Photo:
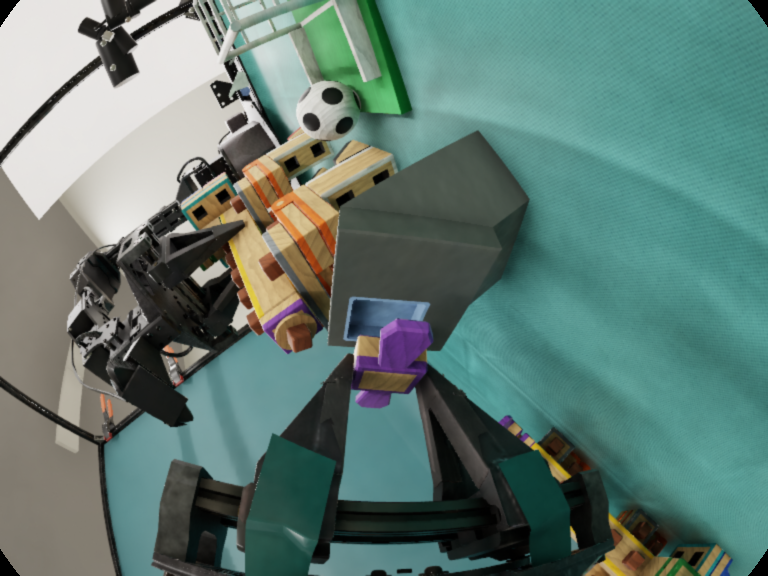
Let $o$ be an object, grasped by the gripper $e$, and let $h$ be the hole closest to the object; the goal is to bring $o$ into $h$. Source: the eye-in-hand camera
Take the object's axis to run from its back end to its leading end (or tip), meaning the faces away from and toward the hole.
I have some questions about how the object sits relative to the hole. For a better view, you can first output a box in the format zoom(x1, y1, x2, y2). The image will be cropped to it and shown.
zoom(320, 250, 450, 380)
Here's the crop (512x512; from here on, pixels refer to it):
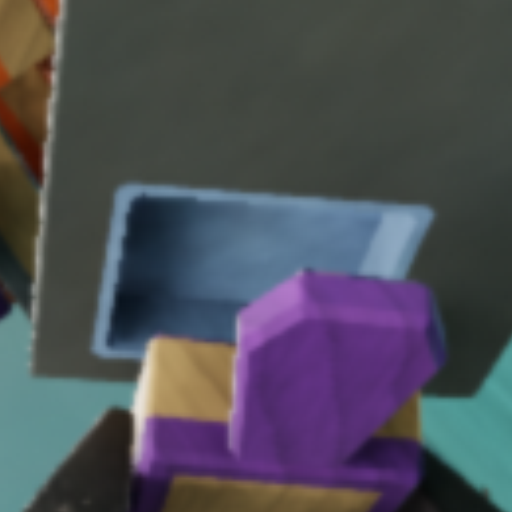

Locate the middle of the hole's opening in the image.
[251, 288]

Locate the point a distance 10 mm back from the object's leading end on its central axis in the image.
[260, 476]

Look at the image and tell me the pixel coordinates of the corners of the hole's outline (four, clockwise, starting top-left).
[131, 193], [419, 215], [350, 363], [105, 350]

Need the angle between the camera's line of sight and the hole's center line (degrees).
56 deg

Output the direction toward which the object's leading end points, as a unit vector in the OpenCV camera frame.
[0.02, -0.79, 0.61]

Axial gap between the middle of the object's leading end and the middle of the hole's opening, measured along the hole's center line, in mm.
13.1 mm

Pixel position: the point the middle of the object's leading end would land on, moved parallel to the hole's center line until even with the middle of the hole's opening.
[256, 315]

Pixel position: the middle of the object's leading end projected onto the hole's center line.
[257, 377]

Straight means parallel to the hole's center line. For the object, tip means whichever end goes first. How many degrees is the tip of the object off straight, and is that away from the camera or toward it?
3°, toward the camera

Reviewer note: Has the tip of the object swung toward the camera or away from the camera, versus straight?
The tip has swung 3° toward the camera.

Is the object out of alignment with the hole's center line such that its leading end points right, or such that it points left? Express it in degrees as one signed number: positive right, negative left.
+4

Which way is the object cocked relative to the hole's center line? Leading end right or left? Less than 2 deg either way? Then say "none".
right

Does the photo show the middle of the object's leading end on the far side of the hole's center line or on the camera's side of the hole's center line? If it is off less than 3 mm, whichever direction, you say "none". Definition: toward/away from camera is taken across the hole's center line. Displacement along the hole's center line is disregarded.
far side

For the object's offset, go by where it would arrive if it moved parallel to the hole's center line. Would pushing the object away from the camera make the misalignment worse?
Yes

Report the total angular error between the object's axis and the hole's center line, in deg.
5 deg
